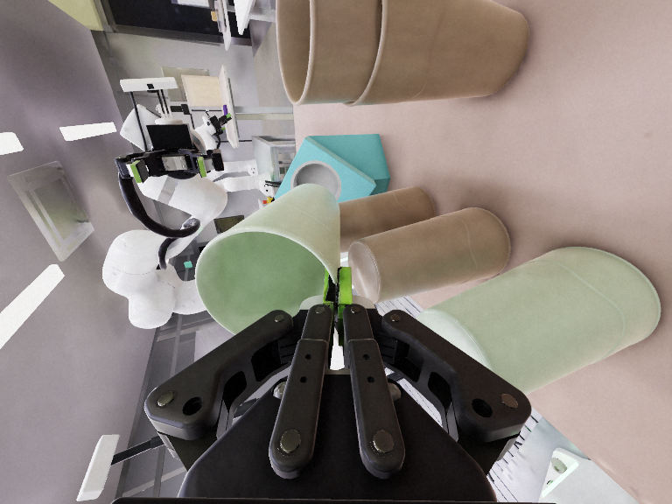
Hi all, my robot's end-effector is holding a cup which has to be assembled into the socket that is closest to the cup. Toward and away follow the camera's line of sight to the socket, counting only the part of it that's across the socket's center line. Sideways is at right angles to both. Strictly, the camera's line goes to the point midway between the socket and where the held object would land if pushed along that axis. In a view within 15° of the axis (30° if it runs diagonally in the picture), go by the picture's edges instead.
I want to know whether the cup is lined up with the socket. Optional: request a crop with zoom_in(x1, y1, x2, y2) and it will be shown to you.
zoom_in(200, 110, 410, 320)
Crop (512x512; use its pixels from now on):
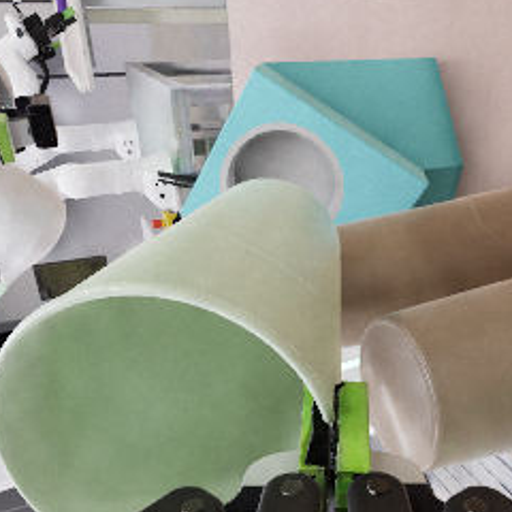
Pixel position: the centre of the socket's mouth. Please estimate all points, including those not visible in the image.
(281, 187)
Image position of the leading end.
(271, 247)
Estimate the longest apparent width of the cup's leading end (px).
139 px
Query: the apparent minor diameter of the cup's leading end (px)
128 px
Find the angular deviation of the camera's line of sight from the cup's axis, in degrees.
21 degrees
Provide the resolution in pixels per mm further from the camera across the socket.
1.5
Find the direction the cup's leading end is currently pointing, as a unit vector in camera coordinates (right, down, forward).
[0.08, -0.46, 0.88]
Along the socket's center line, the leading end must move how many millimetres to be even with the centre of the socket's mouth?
Unclear from this far: about 102 to 144 mm. A closer look would settle it.
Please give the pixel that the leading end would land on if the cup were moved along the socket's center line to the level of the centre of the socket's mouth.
(291, 184)
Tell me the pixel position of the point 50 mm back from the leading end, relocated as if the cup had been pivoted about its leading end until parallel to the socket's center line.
(257, 289)
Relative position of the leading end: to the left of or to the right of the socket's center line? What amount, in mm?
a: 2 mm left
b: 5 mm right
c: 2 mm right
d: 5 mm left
b
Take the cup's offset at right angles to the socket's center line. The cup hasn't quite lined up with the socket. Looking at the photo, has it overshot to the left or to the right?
It has overshot to the right.
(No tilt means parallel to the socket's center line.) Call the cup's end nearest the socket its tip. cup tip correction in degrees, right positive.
-4
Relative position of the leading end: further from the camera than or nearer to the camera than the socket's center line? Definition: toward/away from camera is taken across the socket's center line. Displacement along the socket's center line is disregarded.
Nearer
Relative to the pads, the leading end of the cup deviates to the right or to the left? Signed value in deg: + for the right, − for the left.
4
